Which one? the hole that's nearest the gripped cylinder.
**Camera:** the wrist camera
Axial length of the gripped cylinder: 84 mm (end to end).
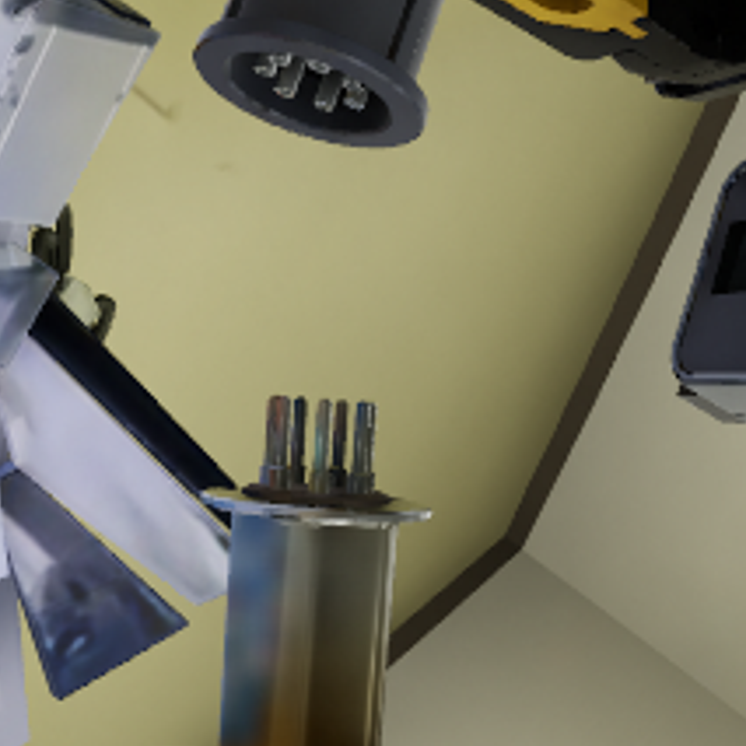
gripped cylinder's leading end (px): (323, 398)
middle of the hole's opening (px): (307, 94)
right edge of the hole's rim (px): (388, 122)
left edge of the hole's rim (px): (225, 68)
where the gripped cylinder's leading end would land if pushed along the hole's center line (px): (406, 150)
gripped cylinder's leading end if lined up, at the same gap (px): (214, 352)
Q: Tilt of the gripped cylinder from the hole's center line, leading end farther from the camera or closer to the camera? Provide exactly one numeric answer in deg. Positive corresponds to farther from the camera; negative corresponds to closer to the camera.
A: -8
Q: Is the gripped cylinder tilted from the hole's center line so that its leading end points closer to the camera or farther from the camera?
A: closer
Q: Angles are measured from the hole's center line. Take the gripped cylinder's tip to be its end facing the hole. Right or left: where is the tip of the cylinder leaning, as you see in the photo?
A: left
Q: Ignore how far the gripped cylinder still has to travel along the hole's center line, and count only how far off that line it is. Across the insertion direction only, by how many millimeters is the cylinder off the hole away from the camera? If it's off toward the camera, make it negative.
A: +7.2 mm
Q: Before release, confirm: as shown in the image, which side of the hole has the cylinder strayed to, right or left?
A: Right
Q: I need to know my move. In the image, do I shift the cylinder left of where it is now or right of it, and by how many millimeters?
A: Left of it, 14.2 mm
